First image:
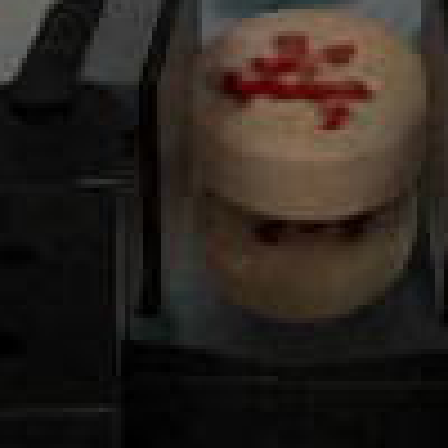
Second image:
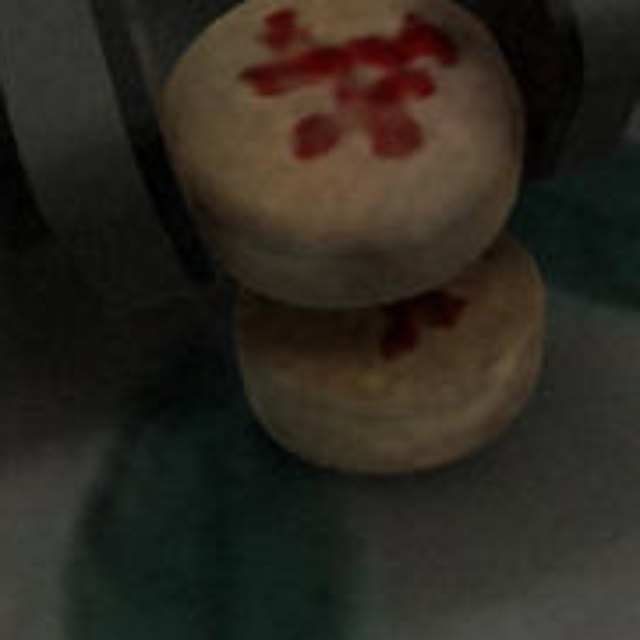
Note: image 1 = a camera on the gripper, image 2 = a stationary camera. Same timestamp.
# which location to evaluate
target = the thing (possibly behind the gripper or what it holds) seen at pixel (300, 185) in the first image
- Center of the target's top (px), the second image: (393, 282)
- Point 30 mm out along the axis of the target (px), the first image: (270, 8)

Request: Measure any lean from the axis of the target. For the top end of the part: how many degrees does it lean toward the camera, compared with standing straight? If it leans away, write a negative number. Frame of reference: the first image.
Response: -15°
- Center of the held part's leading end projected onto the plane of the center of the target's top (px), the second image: (364, 272)
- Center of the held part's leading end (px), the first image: (307, 148)

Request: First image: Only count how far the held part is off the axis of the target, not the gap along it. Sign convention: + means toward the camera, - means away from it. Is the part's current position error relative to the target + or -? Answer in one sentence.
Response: The error is +.
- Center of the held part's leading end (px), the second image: (357, 173)

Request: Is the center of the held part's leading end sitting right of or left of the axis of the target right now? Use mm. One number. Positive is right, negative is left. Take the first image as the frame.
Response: 1
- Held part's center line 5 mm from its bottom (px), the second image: (351, 132)
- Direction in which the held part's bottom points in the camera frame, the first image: [0.01, 0.83, 0.56]

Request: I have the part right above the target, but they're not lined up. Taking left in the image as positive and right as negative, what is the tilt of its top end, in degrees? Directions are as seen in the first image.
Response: -8°

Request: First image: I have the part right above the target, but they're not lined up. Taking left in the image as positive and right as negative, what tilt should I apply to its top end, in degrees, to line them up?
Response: 8°
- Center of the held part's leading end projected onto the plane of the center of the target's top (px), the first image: (316, 200)
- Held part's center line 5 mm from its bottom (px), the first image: (308, 109)

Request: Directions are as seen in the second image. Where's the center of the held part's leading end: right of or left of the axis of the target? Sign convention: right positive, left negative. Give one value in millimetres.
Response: -2

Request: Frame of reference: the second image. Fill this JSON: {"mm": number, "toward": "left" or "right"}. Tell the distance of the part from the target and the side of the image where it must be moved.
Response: {"mm": 2, "toward": "right"}
